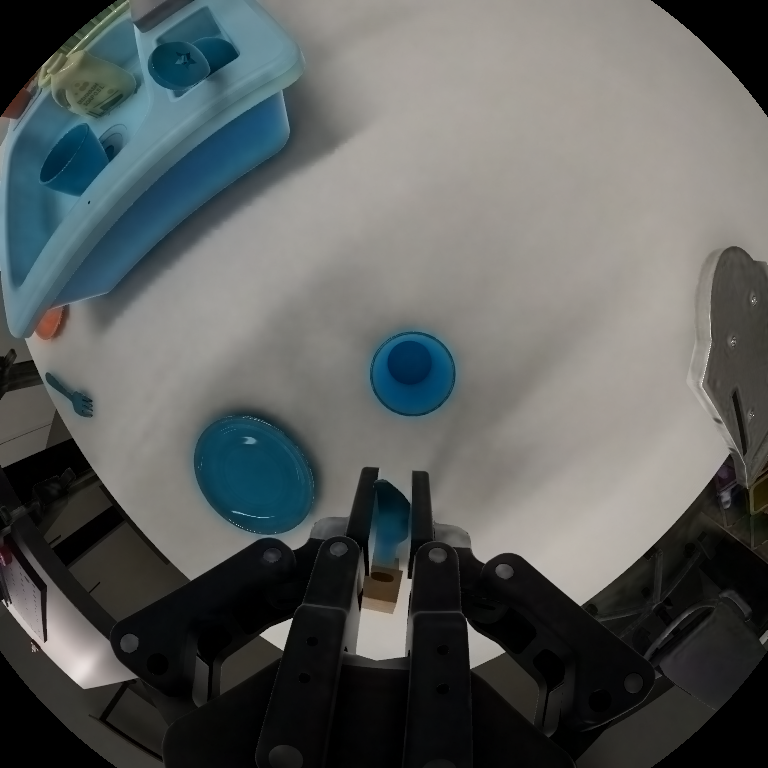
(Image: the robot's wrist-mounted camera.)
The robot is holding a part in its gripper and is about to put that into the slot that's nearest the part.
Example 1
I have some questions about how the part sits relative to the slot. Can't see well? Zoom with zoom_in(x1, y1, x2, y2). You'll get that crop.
zoom_in(330, 510, 430, 610)
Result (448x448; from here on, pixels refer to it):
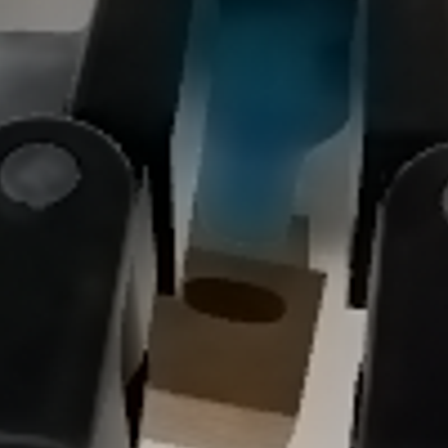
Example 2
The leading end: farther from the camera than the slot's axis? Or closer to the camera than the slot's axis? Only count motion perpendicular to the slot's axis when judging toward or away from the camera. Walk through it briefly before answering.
Leading end at (242, 238), slot at (233, 300)
Gap along the axis ≈ 1.8 mm
Pushed straight in, it lands at (241, 242)
Its miss has a component of 58.8 px farther from the camera
Scale that way ≈ 6.69 px/mm
Offset = 58.8 / 6.69 = 8.8 mm
Final answer: farther
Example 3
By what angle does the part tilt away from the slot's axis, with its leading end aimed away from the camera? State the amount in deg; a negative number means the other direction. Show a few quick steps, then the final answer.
Leading end at (242, 238)
50 mm back along its center line: (257, 121)
If it were straight, that would be at (253, 100)
The difference has a component of 20.6 px closer to the camera
At about 8.36 px/mm, that's 20.6 / 8.36 = 2.5 mm
Its back end leans asin(2.5 / 50) = 3° that way, so its leading end points farther from the camera
Final answer: 3
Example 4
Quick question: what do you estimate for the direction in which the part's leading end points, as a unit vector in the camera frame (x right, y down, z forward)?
[-0.03, 0.73, 0.68]
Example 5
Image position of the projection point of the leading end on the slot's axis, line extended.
(233, 297)
